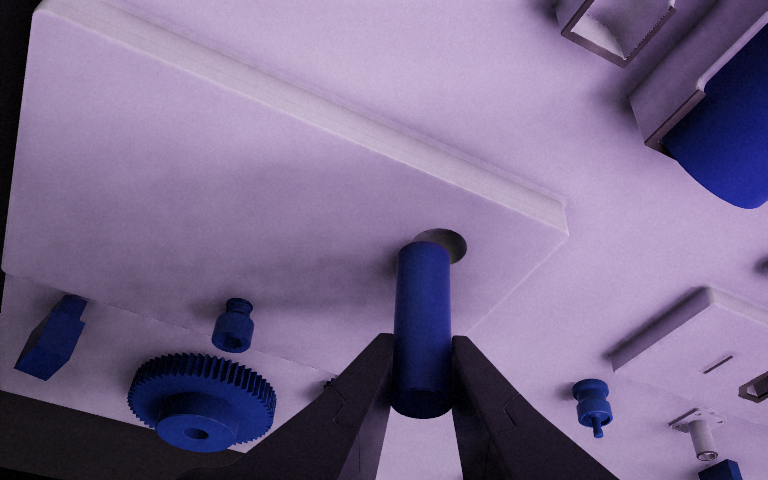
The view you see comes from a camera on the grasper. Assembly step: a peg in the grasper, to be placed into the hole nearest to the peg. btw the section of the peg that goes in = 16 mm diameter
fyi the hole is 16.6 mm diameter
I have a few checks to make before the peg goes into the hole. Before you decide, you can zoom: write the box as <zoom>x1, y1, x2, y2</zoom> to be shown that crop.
<zoom>300, 160, 600, 460</zoom>
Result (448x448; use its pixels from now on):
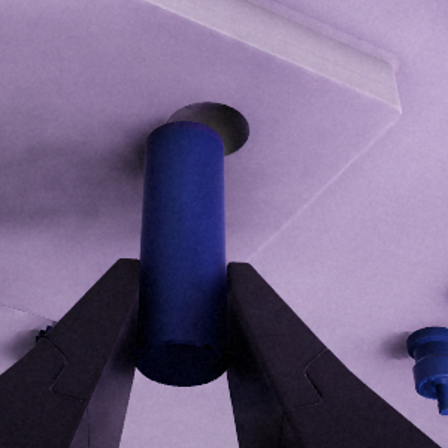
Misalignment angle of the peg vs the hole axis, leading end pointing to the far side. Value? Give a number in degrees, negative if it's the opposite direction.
-1
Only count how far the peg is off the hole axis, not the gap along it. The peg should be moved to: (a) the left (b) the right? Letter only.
b
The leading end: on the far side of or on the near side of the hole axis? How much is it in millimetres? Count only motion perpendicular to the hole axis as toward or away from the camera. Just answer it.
3 mm to the far side
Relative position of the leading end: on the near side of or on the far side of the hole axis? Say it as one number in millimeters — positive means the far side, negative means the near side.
3
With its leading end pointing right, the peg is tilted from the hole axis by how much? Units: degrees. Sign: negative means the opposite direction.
0
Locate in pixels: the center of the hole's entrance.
[206, 132]
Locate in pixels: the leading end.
[184, 145]
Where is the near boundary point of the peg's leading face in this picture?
[184, 119]
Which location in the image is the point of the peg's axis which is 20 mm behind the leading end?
[183, 225]
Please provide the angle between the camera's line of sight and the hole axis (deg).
47
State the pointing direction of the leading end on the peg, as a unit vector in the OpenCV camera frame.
[0.06, -0.74, 0.67]
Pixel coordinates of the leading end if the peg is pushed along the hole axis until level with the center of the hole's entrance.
[184, 141]
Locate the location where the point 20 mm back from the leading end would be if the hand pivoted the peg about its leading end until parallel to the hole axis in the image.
[183, 224]
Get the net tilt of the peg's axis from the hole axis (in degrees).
1
